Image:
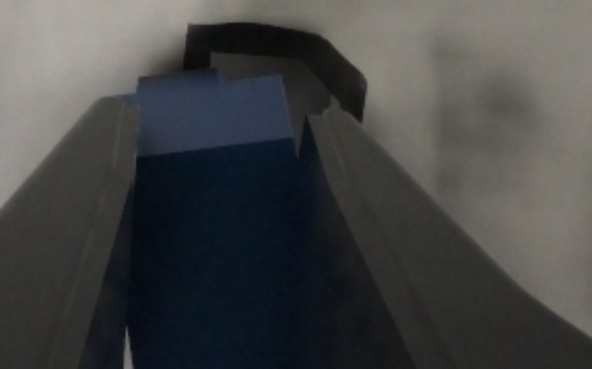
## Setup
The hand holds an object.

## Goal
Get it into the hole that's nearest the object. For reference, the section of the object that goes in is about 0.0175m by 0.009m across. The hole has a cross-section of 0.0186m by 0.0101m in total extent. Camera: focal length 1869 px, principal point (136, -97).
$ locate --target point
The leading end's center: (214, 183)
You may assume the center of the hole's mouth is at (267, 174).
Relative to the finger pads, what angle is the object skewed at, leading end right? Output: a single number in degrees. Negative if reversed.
0
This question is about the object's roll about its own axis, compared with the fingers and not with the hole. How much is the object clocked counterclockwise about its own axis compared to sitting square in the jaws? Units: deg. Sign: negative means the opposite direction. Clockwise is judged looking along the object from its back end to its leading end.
+11
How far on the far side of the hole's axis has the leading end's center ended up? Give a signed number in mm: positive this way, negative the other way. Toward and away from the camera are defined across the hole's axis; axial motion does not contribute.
0
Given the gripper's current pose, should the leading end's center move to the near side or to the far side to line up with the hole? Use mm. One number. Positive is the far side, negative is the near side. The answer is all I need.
0
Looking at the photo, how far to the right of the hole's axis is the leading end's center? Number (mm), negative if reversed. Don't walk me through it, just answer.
-4
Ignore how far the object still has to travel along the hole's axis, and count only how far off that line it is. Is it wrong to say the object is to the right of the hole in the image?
Yes
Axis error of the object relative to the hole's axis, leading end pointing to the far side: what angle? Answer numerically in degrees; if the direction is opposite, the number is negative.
+2
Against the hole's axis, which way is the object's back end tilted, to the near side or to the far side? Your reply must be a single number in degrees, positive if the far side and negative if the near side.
-2
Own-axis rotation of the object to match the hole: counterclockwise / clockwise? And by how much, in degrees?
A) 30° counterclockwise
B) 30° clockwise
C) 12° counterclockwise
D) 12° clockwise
D
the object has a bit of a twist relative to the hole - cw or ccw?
ccw
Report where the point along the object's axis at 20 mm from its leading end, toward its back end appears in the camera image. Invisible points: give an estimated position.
(218, 281)
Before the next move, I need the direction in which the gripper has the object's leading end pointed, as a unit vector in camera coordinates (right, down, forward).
[0.03, -0.17, 0.99]
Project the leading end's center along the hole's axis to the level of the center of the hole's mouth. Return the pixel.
(214, 174)
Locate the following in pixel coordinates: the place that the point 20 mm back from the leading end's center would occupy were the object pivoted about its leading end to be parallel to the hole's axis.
(216, 294)
